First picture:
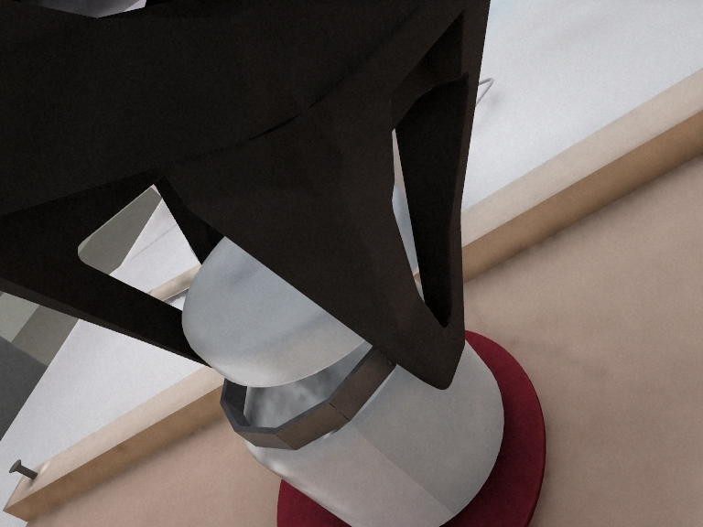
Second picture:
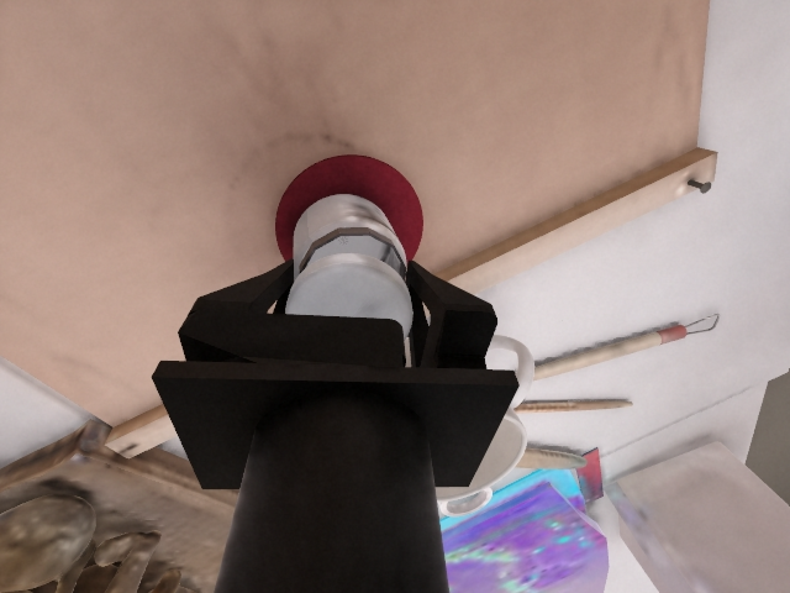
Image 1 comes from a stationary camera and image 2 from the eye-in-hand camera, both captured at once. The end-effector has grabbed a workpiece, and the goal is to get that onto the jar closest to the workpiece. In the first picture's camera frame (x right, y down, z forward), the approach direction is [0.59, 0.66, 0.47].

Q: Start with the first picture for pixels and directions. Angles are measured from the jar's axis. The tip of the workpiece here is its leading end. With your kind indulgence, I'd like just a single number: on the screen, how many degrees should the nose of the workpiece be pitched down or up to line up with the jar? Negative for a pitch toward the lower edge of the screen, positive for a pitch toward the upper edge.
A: +4°
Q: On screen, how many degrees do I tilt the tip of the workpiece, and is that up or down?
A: 4°, up
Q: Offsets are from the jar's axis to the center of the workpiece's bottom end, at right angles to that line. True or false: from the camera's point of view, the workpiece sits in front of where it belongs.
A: False
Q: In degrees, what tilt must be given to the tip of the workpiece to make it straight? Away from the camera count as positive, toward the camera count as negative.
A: -8°
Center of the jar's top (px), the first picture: (303, 331)
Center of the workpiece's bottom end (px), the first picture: (307, 278)
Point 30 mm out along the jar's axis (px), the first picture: (215, 250)
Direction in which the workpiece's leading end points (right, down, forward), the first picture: [0.48, 0.67, 0.57]
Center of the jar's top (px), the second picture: (354, 282)
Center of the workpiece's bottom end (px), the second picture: (350, 308)
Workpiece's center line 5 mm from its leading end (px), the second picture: (350, 314)
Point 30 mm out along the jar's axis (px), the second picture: (363, 317)
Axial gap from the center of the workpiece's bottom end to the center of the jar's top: 7.5 mm
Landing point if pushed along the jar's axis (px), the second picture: (348, 300)
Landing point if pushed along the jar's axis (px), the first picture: (326, 297)
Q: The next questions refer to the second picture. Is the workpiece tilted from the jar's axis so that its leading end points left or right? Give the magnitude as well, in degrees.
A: 8° right
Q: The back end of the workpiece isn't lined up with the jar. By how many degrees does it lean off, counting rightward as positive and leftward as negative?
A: -8°
